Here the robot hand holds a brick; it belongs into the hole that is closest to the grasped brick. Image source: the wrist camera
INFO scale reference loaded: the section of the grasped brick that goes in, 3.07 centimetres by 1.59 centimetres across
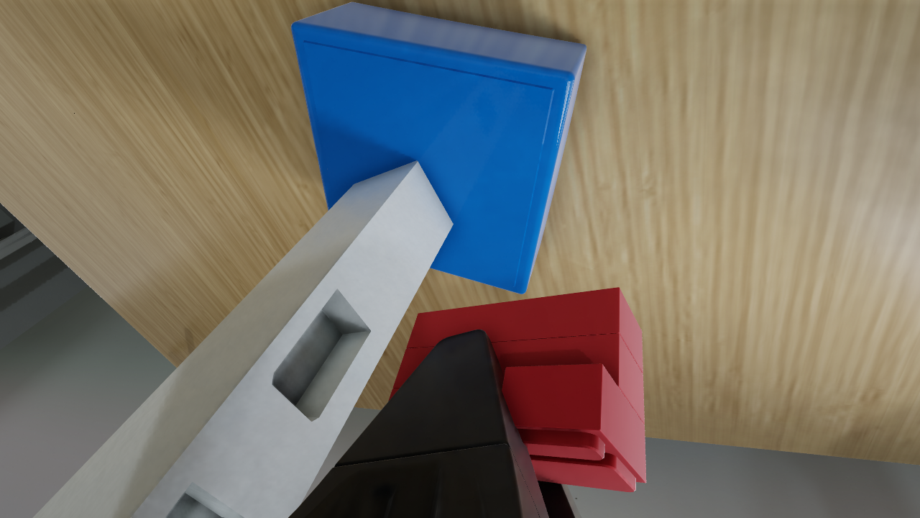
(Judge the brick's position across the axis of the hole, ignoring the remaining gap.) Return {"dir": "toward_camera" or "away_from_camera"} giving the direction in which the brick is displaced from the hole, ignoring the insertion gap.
{"dir": "toward_camera"}
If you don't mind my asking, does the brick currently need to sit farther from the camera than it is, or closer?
farther
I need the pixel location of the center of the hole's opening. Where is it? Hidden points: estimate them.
x=326, y=352
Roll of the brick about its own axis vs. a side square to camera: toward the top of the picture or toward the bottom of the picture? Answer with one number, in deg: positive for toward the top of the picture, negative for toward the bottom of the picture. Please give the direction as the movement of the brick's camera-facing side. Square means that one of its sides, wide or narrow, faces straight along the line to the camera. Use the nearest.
25
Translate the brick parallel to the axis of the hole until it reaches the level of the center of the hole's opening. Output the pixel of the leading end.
x=316, y=390
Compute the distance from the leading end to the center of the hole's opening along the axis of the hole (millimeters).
35 mm
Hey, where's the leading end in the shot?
x=418, y=386
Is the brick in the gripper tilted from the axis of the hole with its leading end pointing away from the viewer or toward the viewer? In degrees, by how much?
Away, 2°
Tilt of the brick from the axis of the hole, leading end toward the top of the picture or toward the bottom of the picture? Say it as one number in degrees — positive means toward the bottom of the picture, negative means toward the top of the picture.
-1
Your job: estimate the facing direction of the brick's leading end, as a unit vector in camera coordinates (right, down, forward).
[-0.82, 0.17, 0.54]
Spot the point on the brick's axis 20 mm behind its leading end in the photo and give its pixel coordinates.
x=492, y=386
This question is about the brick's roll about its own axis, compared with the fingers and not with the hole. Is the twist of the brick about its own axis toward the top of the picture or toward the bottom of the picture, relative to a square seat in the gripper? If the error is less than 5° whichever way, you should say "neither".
Down
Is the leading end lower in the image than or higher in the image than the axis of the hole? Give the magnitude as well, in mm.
Lower, 10 mm
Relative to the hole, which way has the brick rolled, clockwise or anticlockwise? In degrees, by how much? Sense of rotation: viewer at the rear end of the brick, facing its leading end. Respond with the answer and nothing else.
Anticlockwise, 12°
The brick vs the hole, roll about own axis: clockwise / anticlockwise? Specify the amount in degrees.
Anticlockwise, 12°
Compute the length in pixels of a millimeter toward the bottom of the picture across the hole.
3.5
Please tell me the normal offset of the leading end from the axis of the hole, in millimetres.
11 mm
